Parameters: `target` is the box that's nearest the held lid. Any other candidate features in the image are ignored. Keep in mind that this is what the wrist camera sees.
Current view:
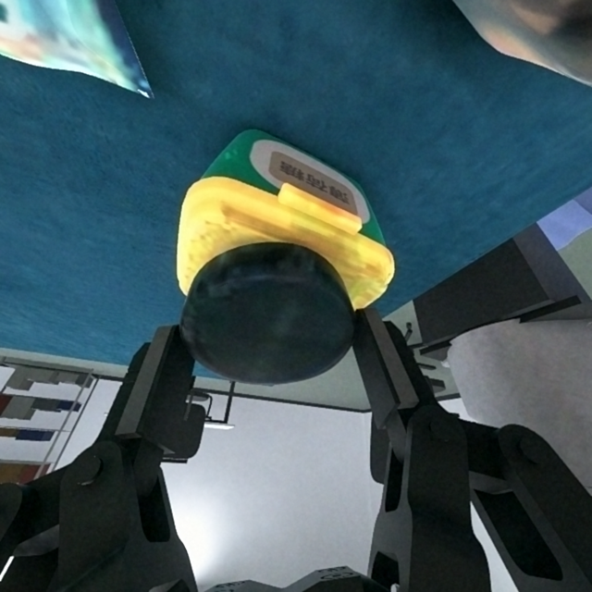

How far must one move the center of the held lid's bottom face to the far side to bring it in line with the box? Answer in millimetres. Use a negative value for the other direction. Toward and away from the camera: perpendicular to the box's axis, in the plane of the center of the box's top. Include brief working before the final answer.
Leading end at (273,314), box at (278,292)
Gap along the axis ≈ 13.2 mm
Pushed straight on, it lands at (276,287)
Its miss has a component of 3.8 px to the near side
Scale that way ≈ 1.23 px/mm
Offset = 3.8 / 1.23 = 3.1 mm
Answer: 3.1
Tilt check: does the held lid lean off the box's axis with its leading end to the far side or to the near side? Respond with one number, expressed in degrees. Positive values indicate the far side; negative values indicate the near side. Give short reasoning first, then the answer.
Leading end at (273,314)
10 mm back along its center line: (273,333)
If it were straight, that would be at (270,336)
The difference has a component of 2.7 px to the near side
At about 1.02 px/mm, that's 2.7 / 1.02 = 2.6 mm
Its tail end leans asin(2.6 / 10) = 15° that way, so its leading end points to the far side
Answer: 15
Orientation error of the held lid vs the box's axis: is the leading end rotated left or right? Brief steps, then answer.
Leading end at (273,314)
10 mm back along its center line: (273,333)
If it were straight, that would be at (270,336)
The difference has a component of 3.2 px right
At about 2.59 px/mm, that's 3.2 / 2.59 = 1.2 mm
Its tail end leans asin(1.2 / 10) = 7° that way, so its leading end points left
Answer: Left
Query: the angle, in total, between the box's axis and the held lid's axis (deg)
17°
